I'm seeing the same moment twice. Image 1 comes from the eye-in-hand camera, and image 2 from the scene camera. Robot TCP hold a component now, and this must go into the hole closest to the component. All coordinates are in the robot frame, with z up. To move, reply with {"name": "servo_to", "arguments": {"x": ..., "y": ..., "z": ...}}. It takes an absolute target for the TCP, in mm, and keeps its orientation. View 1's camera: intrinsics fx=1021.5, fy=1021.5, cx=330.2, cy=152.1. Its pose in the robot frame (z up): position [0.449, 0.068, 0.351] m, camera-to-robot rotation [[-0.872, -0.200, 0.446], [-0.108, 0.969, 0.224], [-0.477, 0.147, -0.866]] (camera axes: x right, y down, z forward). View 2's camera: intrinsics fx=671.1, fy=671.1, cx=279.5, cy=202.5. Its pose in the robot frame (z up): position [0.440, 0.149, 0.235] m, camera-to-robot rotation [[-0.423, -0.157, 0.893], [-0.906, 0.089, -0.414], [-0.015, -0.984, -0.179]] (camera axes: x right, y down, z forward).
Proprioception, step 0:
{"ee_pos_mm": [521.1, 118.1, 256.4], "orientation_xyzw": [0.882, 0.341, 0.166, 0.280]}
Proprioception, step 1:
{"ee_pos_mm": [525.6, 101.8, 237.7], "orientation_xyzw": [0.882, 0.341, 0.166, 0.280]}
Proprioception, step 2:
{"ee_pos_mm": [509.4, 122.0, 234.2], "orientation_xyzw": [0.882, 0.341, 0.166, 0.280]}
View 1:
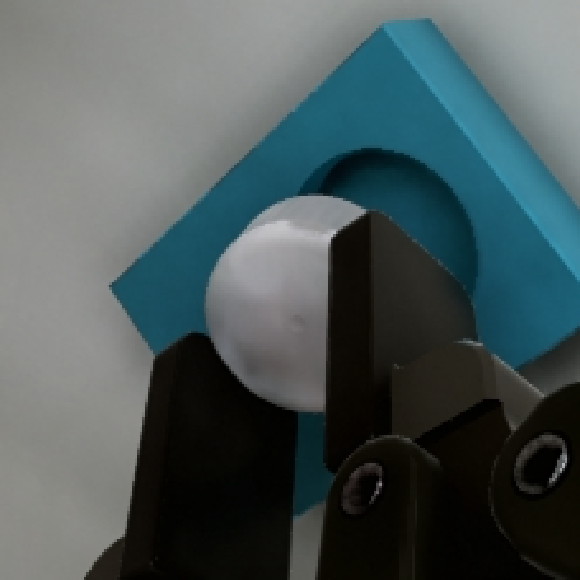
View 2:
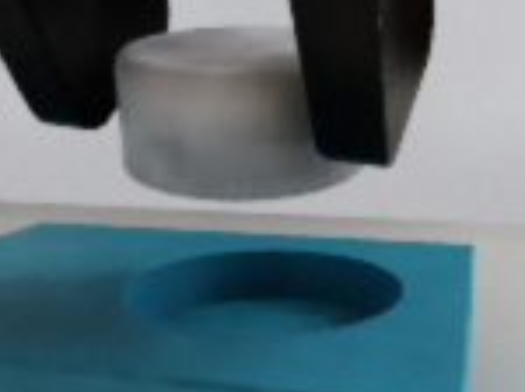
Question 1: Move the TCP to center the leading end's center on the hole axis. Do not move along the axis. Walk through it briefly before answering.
Now at [509.4, 122.0, 234.2]
Move by [-0.8, -1.6, 0.0]
x: 509.4 - 0.8 = 508.6
y: 122.0 - 1.6 = 120.4
z: 234.2 + 0.0 = 234.2
=> {"name": "servo_to", "arguments": {"x": 508.6, "y": 120.4, "z": 234.2}}

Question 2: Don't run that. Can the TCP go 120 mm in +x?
{"name": "servo_to", "arguments": {"x": 629.4, "y": 122.0, "z": 234.2}}
